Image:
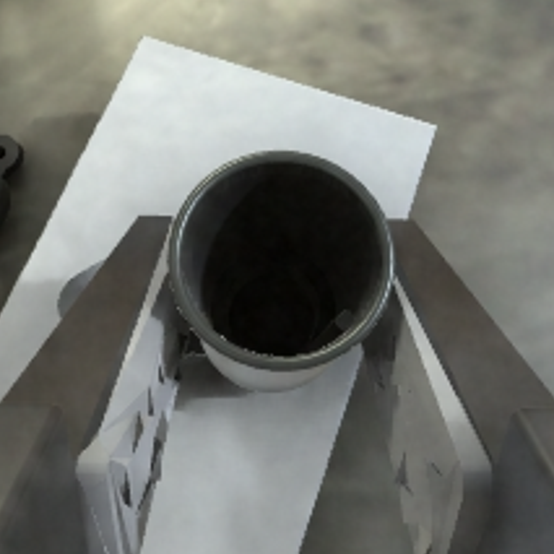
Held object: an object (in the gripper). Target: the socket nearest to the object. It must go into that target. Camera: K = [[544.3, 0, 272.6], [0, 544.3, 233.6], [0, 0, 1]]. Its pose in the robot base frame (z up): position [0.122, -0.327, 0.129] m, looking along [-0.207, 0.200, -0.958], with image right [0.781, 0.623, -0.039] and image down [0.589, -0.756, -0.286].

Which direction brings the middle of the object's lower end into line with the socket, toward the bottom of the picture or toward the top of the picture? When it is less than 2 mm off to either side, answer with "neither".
Up
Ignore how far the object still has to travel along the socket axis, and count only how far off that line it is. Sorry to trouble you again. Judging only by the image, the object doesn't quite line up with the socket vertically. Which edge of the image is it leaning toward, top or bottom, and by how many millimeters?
Bottom, 5.9 mm
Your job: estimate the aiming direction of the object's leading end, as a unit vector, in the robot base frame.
[-0.05, -0.05, -1.00]
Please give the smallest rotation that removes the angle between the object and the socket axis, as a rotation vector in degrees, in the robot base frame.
[3, -3, 0]
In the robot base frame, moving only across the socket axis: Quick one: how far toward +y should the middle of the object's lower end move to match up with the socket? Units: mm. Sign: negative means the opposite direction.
-5.9
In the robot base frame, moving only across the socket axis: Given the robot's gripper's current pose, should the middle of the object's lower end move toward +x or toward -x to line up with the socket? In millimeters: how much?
-x, 16.8 mm
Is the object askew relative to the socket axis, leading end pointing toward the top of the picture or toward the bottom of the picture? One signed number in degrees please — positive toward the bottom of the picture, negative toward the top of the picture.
0.5
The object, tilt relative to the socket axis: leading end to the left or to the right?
Left
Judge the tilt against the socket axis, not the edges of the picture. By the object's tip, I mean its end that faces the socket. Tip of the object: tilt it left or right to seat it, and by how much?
Right by 3.8°
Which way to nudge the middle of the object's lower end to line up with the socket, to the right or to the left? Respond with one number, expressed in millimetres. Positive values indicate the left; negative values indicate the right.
16.8
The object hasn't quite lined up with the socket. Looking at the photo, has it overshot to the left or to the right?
It has overshot to the right.
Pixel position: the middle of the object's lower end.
(270, 321)
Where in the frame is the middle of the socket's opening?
(179, 292)
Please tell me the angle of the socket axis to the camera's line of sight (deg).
15.9°
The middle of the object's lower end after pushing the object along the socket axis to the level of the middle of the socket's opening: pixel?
(271, 323)
